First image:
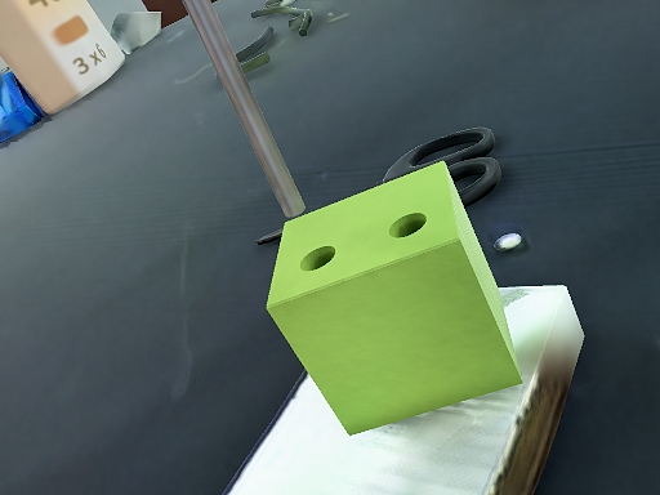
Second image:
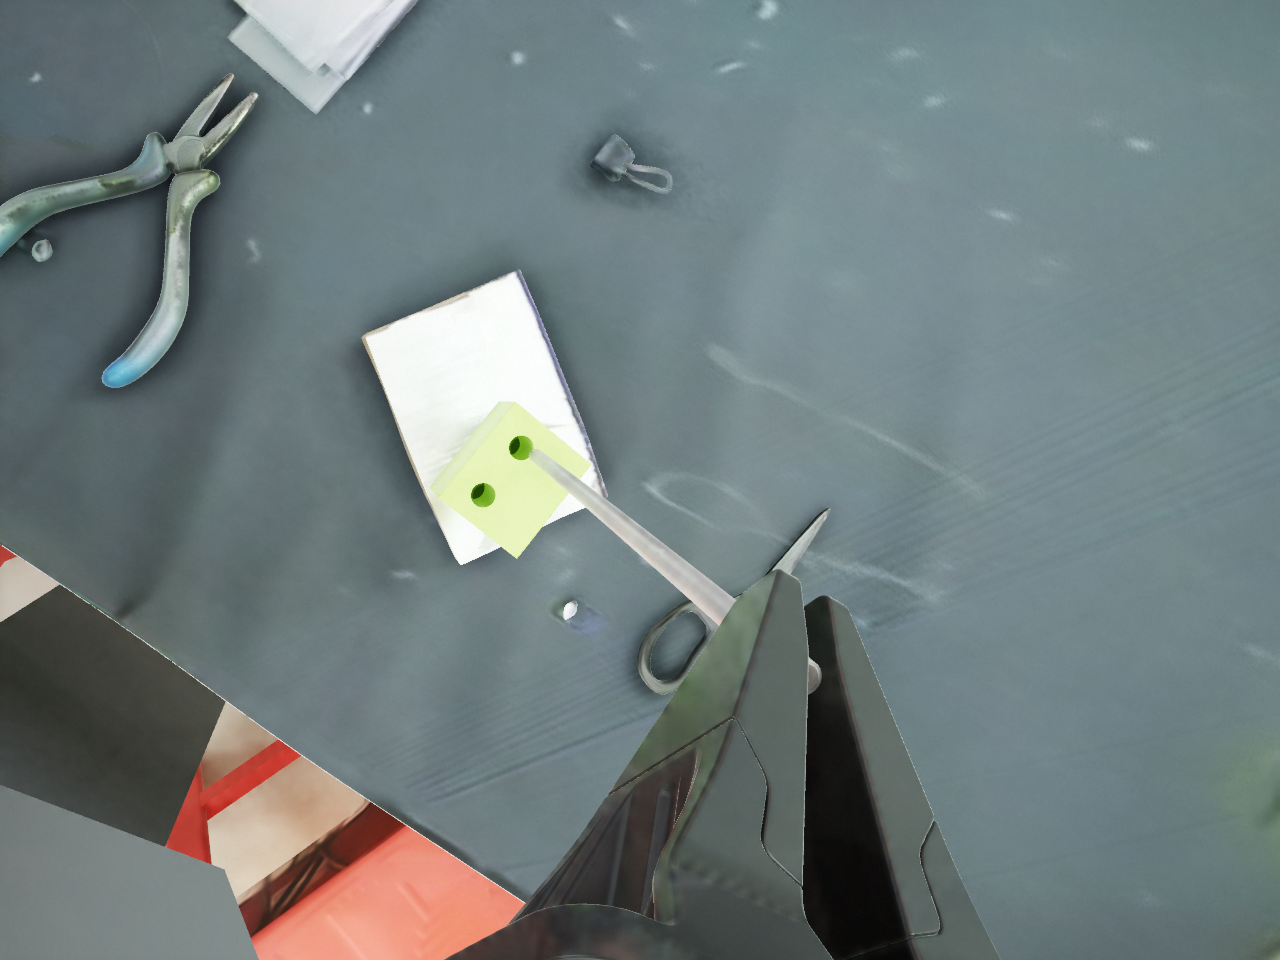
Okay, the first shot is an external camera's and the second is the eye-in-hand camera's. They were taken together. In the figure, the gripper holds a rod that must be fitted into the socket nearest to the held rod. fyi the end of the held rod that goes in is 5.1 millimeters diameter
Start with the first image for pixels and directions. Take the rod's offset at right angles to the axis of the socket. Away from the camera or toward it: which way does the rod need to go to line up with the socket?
toward
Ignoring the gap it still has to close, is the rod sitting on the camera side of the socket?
No
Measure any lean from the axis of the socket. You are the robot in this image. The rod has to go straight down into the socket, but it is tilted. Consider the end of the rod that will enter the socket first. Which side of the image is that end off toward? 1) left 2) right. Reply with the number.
1
